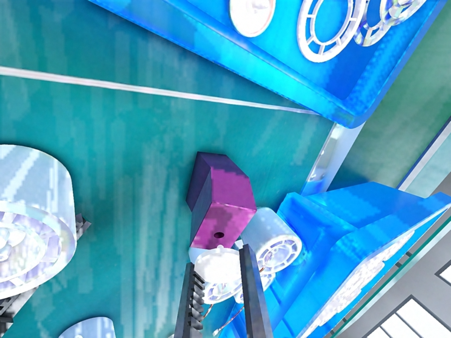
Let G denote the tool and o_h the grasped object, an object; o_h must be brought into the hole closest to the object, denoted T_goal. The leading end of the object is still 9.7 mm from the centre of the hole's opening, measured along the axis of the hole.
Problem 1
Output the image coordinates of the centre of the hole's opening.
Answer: x=219, y=235
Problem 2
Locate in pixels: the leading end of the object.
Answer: x=220, y=246
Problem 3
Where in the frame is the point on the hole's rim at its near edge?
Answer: x=218, y=232
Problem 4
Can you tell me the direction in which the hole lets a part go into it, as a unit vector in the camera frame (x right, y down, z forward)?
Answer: [-0.07, -0.63, 0.78]
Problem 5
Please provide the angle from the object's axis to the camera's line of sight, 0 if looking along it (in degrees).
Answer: 54°
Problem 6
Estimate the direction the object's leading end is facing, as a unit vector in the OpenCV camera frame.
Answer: [-0.05, -0.54, 0.84]
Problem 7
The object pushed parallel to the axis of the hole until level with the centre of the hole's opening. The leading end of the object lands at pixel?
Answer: x=219, y=233
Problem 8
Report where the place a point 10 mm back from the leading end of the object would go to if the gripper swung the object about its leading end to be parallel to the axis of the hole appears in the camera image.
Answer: x=221, y=260
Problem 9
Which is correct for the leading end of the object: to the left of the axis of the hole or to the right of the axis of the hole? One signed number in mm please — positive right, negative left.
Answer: 0
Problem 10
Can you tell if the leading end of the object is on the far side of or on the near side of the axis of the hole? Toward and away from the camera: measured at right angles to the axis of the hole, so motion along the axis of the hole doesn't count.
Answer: Near side
